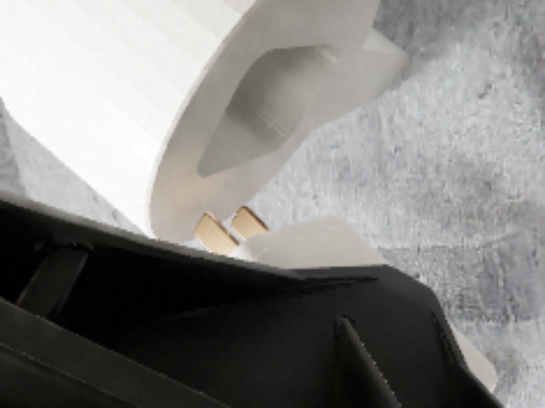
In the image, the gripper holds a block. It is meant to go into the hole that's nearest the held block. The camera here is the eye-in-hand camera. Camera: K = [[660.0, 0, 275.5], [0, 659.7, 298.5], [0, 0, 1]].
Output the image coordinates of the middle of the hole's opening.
(272, 108)
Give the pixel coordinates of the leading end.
(219, 217)
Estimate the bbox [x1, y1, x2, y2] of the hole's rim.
[186, 42, 347, 184]
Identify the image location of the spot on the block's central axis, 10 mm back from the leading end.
(250, 250)
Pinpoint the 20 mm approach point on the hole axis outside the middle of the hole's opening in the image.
(347, 168)
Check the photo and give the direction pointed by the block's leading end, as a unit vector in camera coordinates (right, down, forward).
[-0.66, -0.71, 0.25]
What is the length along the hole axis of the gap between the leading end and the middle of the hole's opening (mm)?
4.9 mm
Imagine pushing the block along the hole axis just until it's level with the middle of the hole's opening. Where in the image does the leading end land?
(202, 203)
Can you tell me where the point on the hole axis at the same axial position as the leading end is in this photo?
(291, 123)
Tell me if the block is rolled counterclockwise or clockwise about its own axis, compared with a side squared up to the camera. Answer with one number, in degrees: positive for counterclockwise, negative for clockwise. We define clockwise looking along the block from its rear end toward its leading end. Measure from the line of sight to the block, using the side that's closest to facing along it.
+32
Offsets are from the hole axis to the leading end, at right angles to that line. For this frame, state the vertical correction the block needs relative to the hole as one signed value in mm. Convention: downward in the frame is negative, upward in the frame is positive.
+24.5 mm
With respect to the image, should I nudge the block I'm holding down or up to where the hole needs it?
up
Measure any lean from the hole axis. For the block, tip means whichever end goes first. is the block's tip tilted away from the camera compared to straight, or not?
yes
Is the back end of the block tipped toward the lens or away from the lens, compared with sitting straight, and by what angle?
Toward the lens, 7°
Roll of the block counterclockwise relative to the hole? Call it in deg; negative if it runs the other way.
-2
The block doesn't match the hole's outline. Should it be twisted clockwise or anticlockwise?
anticlockwise
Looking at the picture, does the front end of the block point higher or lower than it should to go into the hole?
higher
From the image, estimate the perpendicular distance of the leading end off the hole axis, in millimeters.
24.6 mm
